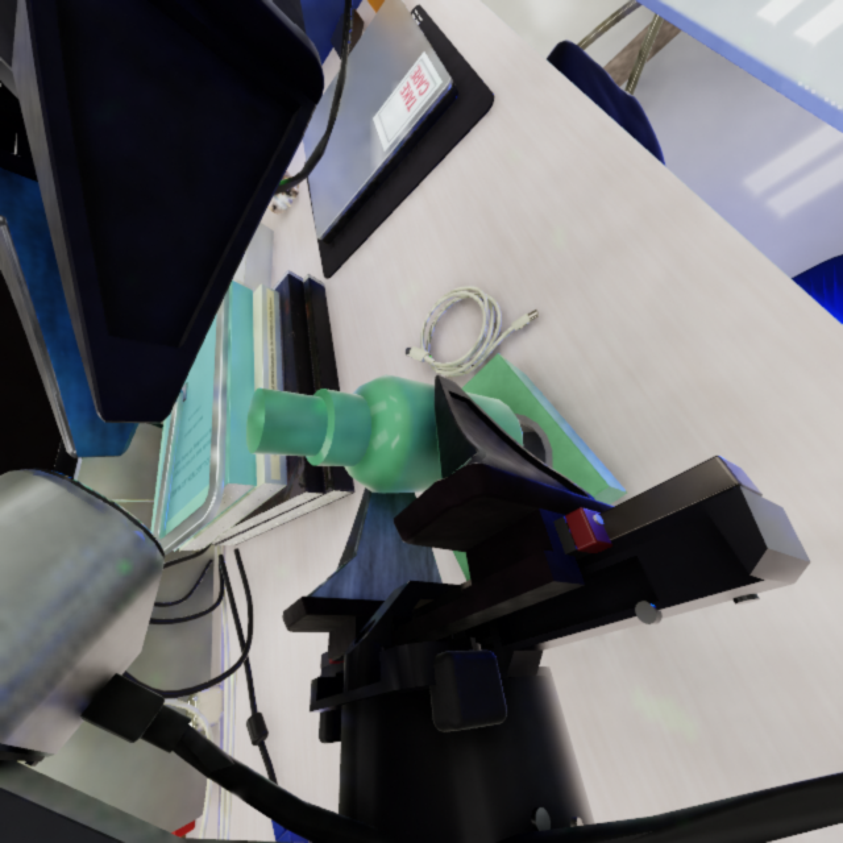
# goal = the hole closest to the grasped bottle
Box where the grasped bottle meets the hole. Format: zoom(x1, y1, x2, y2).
zoom(180, 100, 680, 600)
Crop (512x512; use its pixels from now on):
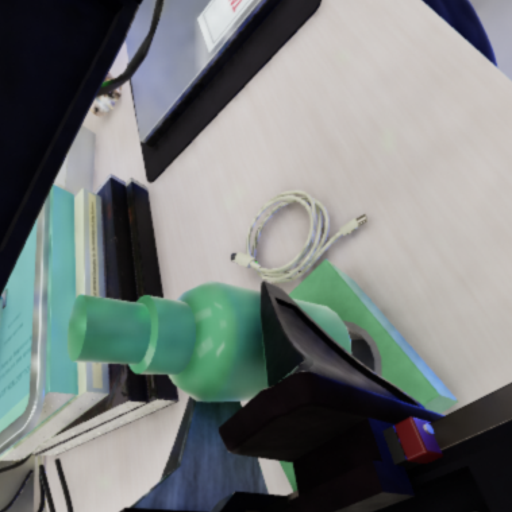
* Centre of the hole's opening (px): (331,368)
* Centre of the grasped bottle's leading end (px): (313,351)
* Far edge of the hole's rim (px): (296,356)
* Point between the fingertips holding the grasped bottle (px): (242,325)
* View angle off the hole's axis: 27.9 deg
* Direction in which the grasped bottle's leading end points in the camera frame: [0.77, 0.11, 0.62]
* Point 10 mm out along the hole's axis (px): (323,365)
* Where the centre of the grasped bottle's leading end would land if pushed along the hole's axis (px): (336,359)

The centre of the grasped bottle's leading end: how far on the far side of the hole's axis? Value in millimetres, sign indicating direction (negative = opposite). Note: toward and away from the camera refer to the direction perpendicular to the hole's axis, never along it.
-0.8

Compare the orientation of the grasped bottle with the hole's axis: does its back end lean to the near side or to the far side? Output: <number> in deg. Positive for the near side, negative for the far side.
-8.7

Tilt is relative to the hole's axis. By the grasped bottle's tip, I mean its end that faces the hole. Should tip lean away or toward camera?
away
